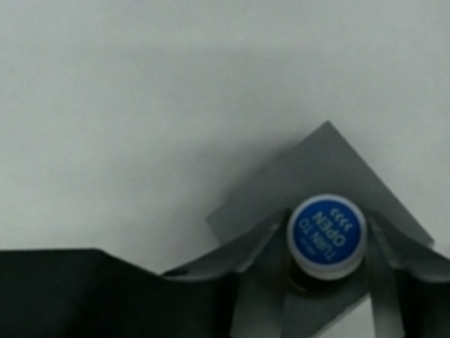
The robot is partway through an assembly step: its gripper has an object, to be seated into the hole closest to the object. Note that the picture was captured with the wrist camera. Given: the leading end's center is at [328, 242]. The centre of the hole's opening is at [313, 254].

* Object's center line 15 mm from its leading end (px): [326, 231]
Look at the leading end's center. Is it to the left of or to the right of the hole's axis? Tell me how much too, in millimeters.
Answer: Right, 11.5 mm
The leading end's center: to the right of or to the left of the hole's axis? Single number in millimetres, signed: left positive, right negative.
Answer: -11.5
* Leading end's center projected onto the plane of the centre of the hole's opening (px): [337, 249]
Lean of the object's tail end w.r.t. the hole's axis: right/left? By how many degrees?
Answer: Right, 11 degrees
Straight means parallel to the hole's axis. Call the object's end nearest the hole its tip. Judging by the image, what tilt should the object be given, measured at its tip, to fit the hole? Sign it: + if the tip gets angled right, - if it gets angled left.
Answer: 11°
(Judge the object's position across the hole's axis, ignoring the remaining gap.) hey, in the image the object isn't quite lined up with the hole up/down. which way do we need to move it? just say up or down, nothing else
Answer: down
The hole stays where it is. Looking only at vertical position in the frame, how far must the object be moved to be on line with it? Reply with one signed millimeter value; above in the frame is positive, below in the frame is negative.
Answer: -2.0 mm
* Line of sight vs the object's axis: 15 degrees
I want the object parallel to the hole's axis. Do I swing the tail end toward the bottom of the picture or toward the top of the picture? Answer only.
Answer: Down
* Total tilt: 12 degrees
